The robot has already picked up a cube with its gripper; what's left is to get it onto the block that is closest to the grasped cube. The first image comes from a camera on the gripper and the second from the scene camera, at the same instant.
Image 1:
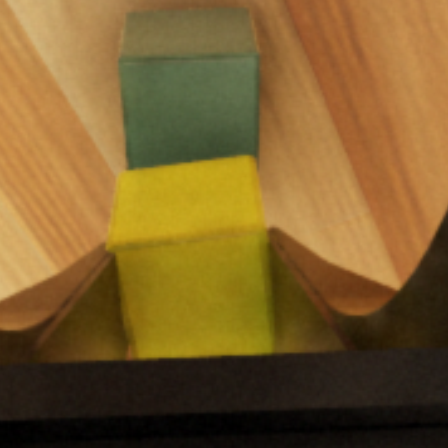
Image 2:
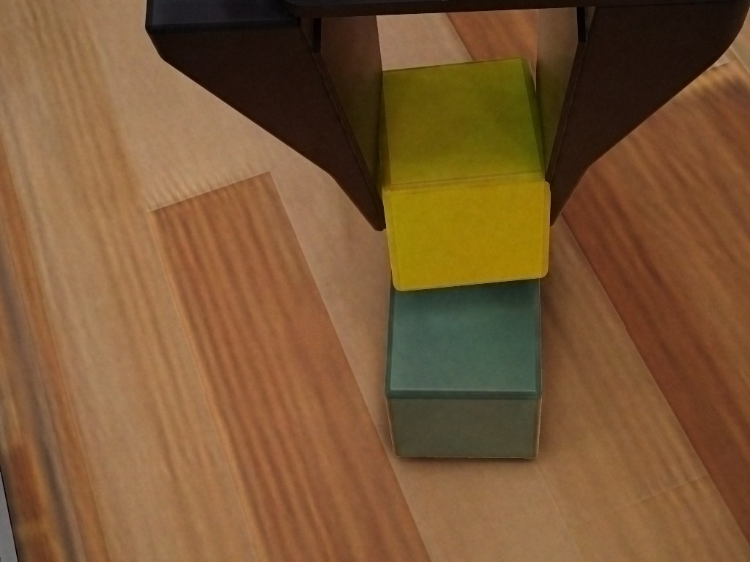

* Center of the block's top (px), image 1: [193, 178]
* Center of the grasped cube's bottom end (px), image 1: [195, 221]
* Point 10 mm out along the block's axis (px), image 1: [193, 203]
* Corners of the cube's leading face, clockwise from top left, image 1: [116, 169], [254, 151], [268, 270], [141, 285]
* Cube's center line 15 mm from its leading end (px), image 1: [196, 261]
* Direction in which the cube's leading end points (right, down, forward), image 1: [-0.01, -0.49, 0.87]
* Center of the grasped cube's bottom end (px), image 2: [463, 225]
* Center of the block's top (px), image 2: [464, 262]
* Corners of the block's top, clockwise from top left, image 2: [396, 146], [536, 144], [543, 395], [382, 394]
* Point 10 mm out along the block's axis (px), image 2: [463, 233]
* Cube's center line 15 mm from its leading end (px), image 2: [461, 173]
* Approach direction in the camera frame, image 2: [0.08, 0.55, 0.83]
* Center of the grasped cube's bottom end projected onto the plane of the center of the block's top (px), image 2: [465, 268]
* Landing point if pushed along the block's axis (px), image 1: [194, 184]
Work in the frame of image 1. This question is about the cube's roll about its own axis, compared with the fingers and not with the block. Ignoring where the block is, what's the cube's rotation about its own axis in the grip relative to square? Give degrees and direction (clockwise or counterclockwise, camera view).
5° counterclockwise
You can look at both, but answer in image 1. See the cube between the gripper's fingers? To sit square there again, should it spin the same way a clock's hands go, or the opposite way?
It should spin the same way as a clock's hands, by 5°.
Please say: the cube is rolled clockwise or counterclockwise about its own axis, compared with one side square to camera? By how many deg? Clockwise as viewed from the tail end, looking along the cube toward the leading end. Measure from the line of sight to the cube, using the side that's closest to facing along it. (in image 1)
7 degrees counterclockwise
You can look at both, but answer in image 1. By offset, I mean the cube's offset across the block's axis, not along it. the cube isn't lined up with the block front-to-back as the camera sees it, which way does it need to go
forward, toward the camera
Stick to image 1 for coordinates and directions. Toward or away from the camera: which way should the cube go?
Toward the camera
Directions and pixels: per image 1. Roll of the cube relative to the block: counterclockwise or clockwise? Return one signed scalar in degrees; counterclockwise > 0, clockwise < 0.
6
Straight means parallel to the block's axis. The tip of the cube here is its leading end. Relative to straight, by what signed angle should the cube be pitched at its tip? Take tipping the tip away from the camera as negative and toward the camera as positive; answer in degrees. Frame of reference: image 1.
+4°
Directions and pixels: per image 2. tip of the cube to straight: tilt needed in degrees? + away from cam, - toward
+4°
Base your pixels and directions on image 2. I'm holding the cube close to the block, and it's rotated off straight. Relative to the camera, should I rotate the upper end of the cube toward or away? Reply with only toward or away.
toward
